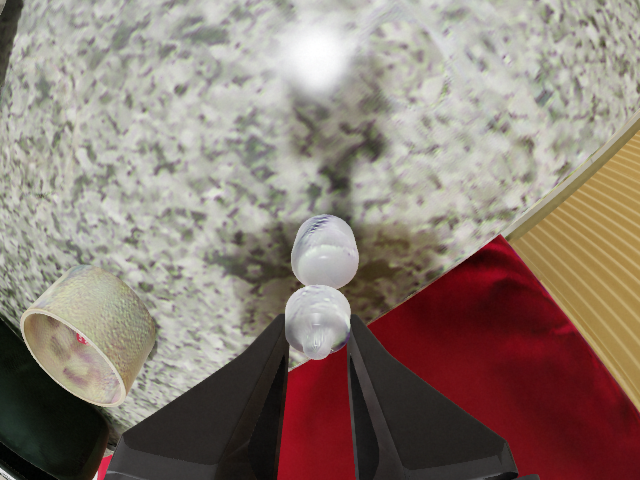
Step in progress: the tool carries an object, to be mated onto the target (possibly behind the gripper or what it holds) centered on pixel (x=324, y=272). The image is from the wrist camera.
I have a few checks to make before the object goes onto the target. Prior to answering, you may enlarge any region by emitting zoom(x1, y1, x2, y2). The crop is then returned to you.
zoom(250, 210, 400, 360)
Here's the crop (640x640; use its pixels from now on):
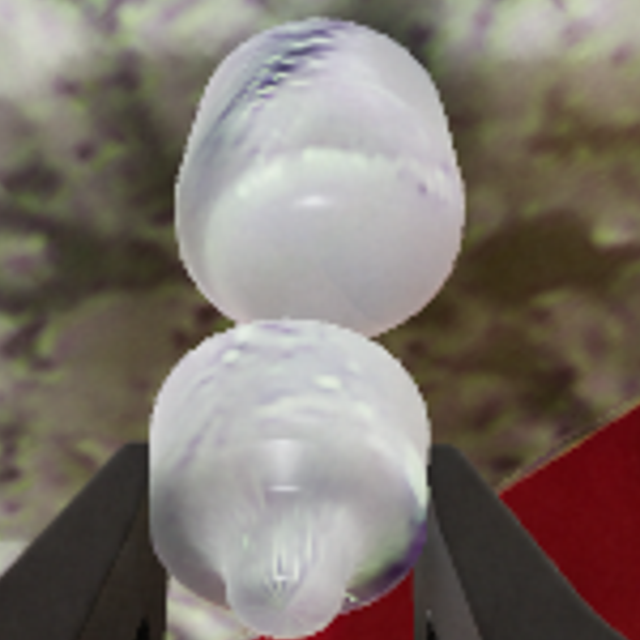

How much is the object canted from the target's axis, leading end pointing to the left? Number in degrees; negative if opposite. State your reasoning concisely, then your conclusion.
Leading end at (290, 423)
20 mm back along its center line: (285, 599)
If it were straight, that would be at (282, 593)
The difference has a component of 2.5 px to the right
At about 13.85 px/mm, that's 2.5 / 13.85 = 0.2 mm
Its rear end leans asin(0.2 / 20) = 1° that way, so its leading end points to the left
Answer: +1

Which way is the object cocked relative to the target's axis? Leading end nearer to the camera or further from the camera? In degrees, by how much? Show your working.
If it were straight, the object would be seen about 38° from end-on
It's seen about 41° from end-on
Its rear end leans 41 - 38 = 3° further from the camera, so its leading end points nearer to the camera
Answer: nearer, 3°

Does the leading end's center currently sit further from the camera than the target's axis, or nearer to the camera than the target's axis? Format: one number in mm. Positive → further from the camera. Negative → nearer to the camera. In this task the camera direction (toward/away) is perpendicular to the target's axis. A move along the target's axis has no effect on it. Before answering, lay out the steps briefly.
Leading end at (290, 423), target at (318, 266)
Gap along the axis ≈ 21.9 mm
Pushed straight on, it lands at (296, 282)
Its miss has a component of 16.7 px further from the camera
Scale that way ≈ 8.76 px/mm
Offset = 16.7 / 8.76 = 1.9 mm
Answer: +1.9
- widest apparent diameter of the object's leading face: 273 px
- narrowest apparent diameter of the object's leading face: 205 px
